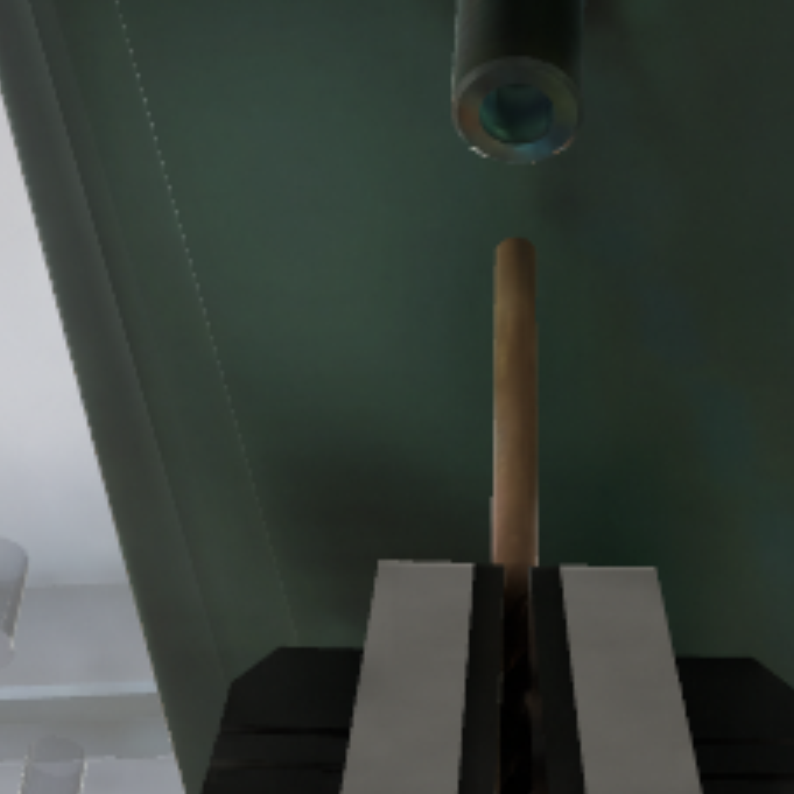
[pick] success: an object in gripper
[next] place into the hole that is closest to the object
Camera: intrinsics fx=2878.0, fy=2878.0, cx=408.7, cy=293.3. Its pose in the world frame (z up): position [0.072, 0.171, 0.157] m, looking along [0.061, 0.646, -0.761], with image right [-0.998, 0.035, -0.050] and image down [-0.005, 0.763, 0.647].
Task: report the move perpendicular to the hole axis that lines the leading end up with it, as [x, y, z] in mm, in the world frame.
[-0.1, -8.1, 0.0]
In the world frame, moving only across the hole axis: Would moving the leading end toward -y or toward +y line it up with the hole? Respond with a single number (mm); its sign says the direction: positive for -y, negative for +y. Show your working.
Move to the right ≈ -0.2 mm, along [-1.00, 0.04, 0.00]
Move away from the viewer ≈ -8.1 mm, along [0.04, 1.00, 0.00]
y: -0.2 × 0.04 + -8.1 × 1.0 = -8.1 mm
So: 8.1
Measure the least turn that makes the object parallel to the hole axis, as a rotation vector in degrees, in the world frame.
[0, 1, 0]
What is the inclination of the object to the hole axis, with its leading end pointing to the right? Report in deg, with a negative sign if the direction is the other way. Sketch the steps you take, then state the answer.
Leading end at (515, 250)
30 mm back along its center line: (514, 611)
If it were straight, that would be at (503, 610)
The difference has a component of 10.8 px to the right
At about 18.9 px/mm, that's 10.8 / 18.9 = 0.6 mm
Its rear end leans asin(0.6 / 30) = 1° that way, so its leading end points to the left
So: -1
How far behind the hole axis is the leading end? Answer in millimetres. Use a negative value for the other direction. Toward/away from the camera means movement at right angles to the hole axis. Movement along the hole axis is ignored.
8.1
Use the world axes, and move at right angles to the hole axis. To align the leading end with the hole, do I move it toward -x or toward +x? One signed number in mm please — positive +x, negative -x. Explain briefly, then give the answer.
Move to the right ≈ -0.2 mm, along [-1.00, 0.04, 0.00]
Move away from the viewer ≈ -8.1 mm, along [0.04, 1.00, 0.00]
x: -0.2 × -1.0 + -8.1 × 0.04 = -0.1 mm
So: -0.1
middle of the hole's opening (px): (517, 114)
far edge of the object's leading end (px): (515, 266)
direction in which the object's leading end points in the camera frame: [0.03, -0.65, 0.76]
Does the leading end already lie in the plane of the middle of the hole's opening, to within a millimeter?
no
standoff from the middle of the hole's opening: 2.9 mm
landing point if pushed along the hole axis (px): (516, 220)
